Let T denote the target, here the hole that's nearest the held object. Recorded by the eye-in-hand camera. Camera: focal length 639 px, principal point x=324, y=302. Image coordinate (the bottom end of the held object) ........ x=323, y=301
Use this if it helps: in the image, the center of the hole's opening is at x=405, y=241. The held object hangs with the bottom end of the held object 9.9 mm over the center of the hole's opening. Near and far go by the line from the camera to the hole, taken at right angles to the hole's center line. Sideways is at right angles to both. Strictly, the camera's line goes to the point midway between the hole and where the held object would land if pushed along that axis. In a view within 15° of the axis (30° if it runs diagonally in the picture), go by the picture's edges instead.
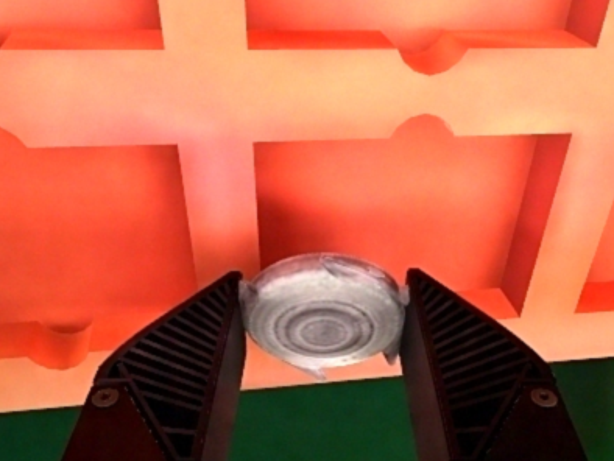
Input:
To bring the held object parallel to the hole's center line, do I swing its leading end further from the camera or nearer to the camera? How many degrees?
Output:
11° further
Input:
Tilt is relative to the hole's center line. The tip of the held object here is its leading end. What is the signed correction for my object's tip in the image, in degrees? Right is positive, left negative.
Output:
-14°
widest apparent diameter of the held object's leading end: 157 px
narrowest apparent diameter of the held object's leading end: 97 px
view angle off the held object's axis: 52°
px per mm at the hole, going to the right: 3.7
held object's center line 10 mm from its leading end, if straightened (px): x=330, y=324
